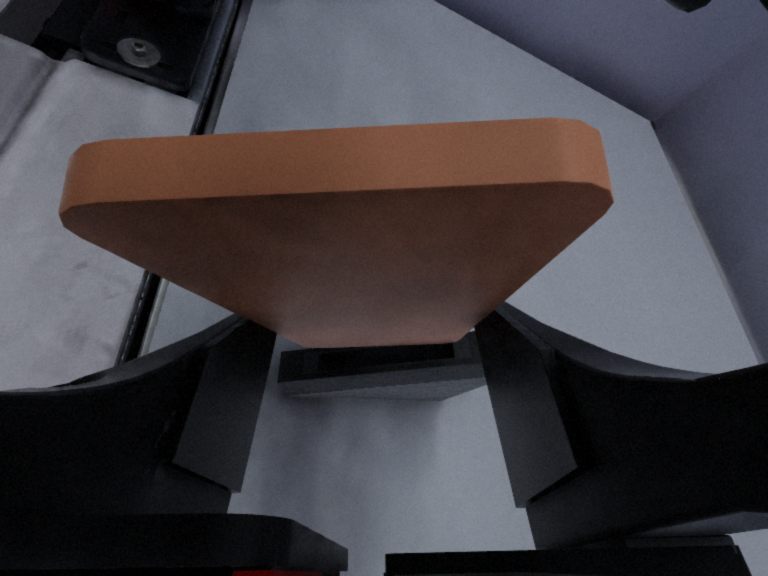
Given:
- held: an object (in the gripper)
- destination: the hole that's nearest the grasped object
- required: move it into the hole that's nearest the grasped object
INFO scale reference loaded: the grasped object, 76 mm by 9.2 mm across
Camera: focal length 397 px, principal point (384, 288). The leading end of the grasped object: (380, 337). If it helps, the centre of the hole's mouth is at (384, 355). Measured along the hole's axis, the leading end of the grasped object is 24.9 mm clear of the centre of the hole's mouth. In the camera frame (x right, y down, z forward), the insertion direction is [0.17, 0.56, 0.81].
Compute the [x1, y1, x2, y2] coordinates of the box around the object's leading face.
[316, 326, 445, 348]

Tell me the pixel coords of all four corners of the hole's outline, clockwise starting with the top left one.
(318, 353), (452, 339), (454, 357), (317, 371)

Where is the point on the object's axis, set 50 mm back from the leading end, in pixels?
(375, 319)

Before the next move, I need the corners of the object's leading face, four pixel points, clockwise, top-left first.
(316, 330), (444, 326), (445, 343), (316, 348)

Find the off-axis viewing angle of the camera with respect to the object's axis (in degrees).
8 degrees

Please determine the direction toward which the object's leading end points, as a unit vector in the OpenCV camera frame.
[0.03, 0.26, 0.97]

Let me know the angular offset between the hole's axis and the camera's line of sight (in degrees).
26 degrees

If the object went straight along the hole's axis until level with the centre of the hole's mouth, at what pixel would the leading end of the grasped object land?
(388, 357)

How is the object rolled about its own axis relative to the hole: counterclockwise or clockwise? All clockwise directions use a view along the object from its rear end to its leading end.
clockwise

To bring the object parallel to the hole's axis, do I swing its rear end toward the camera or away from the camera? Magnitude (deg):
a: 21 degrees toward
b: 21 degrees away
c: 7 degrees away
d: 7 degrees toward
b

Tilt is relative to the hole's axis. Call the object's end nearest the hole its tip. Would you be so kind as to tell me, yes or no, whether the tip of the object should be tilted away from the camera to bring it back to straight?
No

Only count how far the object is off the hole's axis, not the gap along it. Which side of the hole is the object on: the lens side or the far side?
the lens side

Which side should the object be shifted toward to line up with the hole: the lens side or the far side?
the far side
